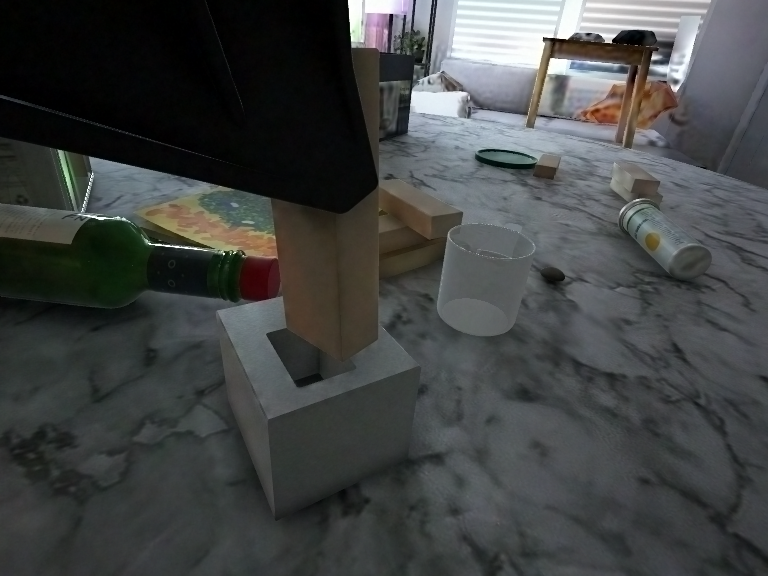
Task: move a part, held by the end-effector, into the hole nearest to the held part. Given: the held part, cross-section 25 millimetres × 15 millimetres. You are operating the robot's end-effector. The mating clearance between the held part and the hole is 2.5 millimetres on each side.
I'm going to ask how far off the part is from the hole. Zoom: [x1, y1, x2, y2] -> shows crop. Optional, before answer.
[130, 110, 490, 470]
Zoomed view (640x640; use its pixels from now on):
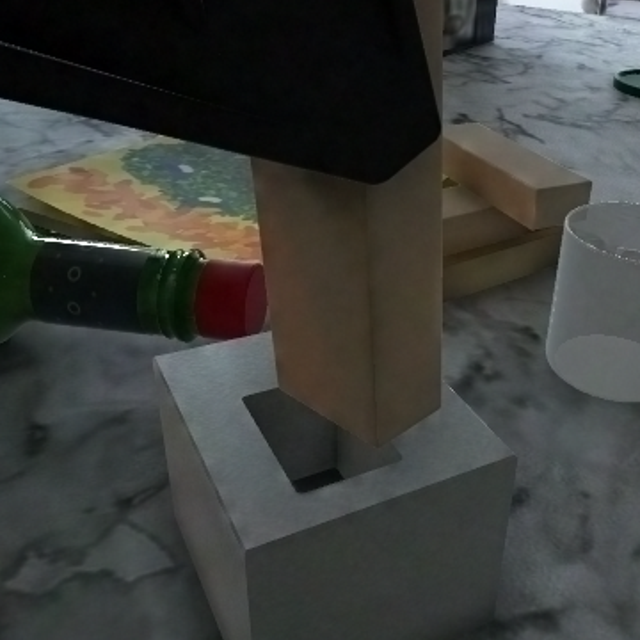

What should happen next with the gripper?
Tilt the part's back end 4° right, pivoting on its leading end. Turn it 18° clockwise, as seen from its back end. Move the part 6.9 mm left and 8.6 mm farther from the camera. Then push it straight in.

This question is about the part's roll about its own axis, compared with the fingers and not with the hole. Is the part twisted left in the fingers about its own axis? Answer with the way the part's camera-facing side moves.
no
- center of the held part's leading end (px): (358, 399)
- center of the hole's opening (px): (319, 427)
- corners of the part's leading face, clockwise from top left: (276, 389), (342, 354), (443, 408), (378, 452)
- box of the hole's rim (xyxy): [240, 372, 405, 495]
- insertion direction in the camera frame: [-0.08, 0.86, 0.50]
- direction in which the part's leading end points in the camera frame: [-0.01, 0.87, 0.49]
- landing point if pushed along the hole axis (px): (357, 457)
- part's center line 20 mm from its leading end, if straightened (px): (360, 294)
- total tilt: 4°
